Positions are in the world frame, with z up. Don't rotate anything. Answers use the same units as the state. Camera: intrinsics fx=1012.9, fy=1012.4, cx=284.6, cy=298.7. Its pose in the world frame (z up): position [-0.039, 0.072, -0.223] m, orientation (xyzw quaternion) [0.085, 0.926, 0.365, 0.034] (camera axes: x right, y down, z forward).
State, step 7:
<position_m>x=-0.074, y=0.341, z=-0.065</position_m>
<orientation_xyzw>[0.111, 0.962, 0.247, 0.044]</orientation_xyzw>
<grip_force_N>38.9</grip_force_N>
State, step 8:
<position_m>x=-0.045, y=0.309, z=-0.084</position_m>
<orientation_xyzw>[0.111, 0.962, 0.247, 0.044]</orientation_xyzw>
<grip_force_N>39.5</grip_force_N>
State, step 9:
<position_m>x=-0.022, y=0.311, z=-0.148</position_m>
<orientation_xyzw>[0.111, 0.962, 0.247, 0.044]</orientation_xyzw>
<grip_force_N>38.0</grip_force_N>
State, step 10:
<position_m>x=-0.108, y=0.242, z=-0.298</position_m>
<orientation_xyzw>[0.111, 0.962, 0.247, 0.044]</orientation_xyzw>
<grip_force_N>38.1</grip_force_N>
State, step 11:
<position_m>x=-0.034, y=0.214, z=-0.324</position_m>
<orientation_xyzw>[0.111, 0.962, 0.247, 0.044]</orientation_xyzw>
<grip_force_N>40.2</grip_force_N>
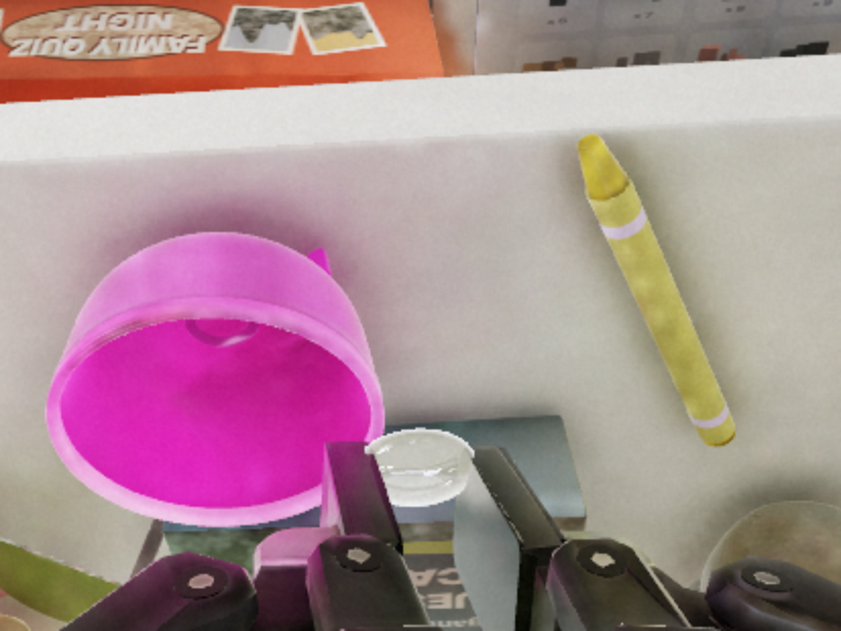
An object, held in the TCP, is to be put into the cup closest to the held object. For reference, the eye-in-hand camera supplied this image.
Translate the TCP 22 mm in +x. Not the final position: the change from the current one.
x=0.022, y=0.000, z=0.000
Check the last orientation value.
[0.111, 0.962, 0.247, 0.044]
